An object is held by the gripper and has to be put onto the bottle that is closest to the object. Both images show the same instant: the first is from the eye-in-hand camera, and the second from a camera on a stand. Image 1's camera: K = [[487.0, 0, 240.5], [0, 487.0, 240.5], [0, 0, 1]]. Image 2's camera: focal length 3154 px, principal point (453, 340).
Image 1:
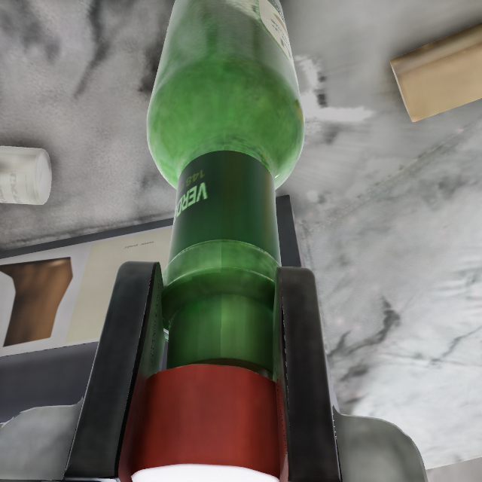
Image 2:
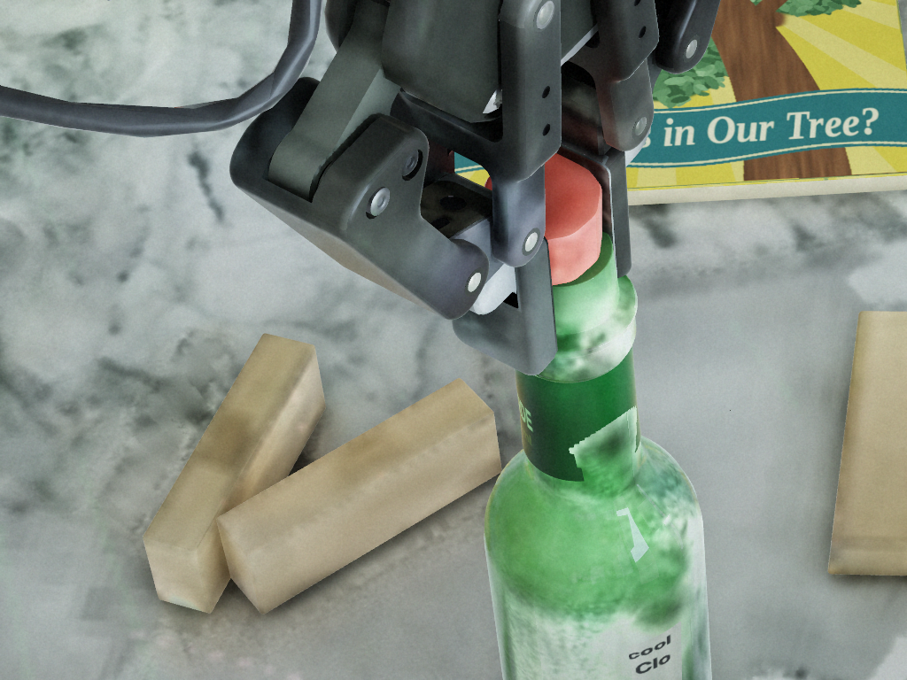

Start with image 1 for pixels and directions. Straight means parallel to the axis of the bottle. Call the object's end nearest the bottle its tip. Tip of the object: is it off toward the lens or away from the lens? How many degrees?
Toward the lens, 6°

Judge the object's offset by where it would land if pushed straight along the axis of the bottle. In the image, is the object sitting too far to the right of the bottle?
No

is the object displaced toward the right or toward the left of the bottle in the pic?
toward the left

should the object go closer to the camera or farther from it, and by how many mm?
farther from the camera, 3.0 mm

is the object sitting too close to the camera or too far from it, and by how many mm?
too close to the camera, 3.0 mm

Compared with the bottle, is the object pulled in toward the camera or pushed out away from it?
Pulled in
